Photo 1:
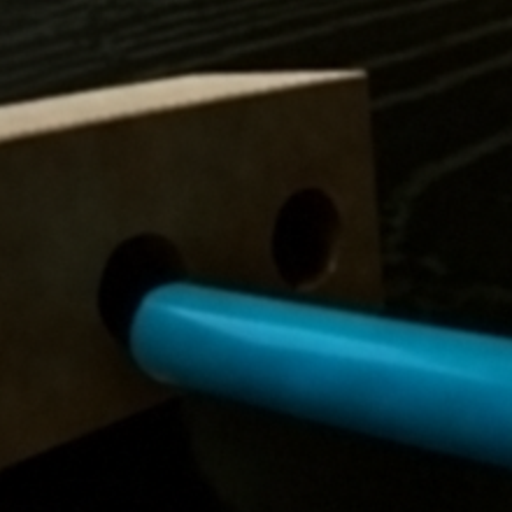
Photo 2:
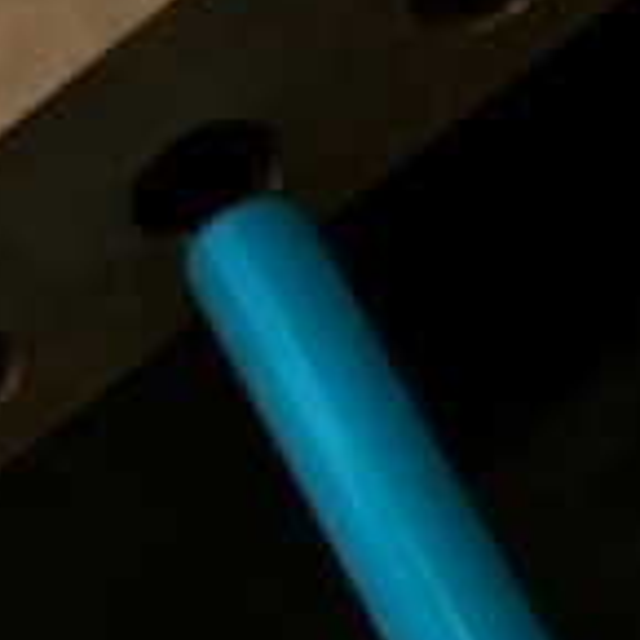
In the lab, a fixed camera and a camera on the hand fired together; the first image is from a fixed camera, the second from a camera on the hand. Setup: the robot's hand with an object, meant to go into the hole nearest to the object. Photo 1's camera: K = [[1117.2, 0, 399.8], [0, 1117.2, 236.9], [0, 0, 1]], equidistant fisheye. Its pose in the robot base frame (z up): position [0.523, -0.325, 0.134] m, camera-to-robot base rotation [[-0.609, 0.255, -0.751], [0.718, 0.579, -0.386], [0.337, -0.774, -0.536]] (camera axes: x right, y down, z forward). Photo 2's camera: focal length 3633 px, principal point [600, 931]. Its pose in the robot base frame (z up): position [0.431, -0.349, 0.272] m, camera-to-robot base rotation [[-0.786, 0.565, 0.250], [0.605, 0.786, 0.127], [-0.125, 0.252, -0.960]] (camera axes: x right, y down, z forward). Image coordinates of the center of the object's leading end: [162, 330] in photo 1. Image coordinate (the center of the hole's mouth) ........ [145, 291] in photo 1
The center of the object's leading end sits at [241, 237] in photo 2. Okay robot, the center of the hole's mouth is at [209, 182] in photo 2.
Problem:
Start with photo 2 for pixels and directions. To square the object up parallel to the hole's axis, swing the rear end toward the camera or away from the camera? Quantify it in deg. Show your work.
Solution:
If it were straight, the object would be seen about 54° from end-on
It's seen about 54° from end-on
Its rear end leans 54 - 54 = 0°
Final answer: 0 degrees

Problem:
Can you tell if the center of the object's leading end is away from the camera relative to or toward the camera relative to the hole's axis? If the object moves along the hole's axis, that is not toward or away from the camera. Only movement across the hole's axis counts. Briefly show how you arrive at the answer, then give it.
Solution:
Photo 2: leading end at [241, 237], hole at [209, 182]
Photo 1: leading end at [162, 330], hole at [145, 291]
Let g be the gap along the axis, d the offset away from photo 2's camera, and s the offset to the right in photo 2
s ≈ 0.0 mm
In photo 2 it looks 3.3 mm out along the axis: 0.8 g + 0.6 d = 3.3
In photo 1 it looks 2.6 mm across the axis (down is positive): 0.99 d - 0.16 s = 2.6
Solving: g = 2.2 mm, d = 2.6 mm
Final answer: away

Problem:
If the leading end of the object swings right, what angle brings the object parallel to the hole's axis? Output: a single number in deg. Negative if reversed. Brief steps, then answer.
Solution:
Leading end at [241, 237]
20 mm back along its center line: [399, 519]
If it were straight, that would be at [399, 518]
The difference has a component of 1.1 px left
At about 19.46 px/mm, that's 1.1 / 19.46 = 0.1 mm
Its rear end leans asin(0.1 / 20) = 0° that way
Final answer: 0

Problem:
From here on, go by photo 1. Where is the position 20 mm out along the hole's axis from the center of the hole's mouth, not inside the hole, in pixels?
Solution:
[343, 327]

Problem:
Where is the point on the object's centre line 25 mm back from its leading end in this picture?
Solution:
[430, 387]

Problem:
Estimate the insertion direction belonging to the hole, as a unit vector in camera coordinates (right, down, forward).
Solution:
[-0.79, -0.08, 0.61]

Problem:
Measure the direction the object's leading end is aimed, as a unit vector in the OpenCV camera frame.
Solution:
[-0.79, -0.08, 0.61]

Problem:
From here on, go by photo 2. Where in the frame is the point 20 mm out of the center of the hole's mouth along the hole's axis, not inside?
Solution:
[367, 463]

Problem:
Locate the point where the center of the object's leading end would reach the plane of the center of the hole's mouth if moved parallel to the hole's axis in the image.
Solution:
[224, 208]

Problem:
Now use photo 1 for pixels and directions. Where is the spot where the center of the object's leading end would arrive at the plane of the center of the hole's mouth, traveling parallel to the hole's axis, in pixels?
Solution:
[144, 326]

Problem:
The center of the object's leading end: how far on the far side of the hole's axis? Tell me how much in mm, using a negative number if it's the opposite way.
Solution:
0.5
